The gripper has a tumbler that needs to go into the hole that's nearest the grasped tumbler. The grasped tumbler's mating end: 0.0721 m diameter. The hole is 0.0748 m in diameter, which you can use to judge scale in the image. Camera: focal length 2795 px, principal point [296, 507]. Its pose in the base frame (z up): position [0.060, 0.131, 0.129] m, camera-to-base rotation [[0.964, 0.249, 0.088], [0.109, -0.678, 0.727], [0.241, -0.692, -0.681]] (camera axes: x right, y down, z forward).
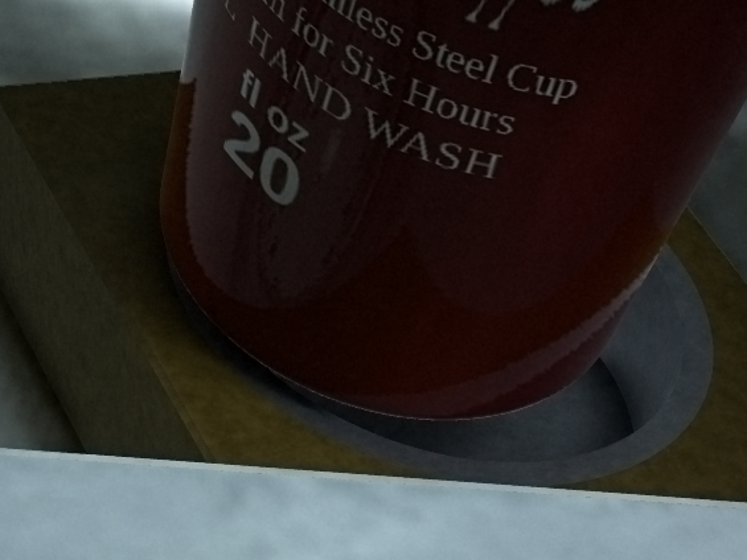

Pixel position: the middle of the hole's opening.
[443, 283]
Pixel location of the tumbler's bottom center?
[390, 248]
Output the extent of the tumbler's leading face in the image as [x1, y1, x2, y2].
[158, 86, 614, 425]
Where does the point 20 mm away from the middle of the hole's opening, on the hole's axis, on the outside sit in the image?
[481, 179]
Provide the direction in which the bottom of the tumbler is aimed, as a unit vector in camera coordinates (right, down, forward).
[-0.23, 0.63, 0.74]
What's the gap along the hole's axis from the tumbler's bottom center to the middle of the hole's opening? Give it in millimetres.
5 mm
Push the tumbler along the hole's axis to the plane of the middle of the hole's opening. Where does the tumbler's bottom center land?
[381, 273]
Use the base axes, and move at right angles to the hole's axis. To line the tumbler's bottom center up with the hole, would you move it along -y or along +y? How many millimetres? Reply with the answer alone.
+y, 2 mm
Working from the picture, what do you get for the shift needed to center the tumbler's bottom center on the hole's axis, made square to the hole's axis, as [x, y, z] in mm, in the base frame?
[9.4, 1.7, 0.0]
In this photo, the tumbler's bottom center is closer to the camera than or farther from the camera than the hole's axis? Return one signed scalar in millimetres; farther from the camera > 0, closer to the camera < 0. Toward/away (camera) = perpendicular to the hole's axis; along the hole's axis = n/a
-3
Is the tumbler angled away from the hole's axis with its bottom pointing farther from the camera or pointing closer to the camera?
Farther
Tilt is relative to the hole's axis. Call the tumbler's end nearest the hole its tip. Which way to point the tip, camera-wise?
Toward the camera.
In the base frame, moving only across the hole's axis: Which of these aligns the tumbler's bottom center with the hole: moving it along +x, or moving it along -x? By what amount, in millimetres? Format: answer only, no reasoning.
+x, 9 mm
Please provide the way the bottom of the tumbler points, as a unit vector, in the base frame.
[0.00, 0.09, -1.00]
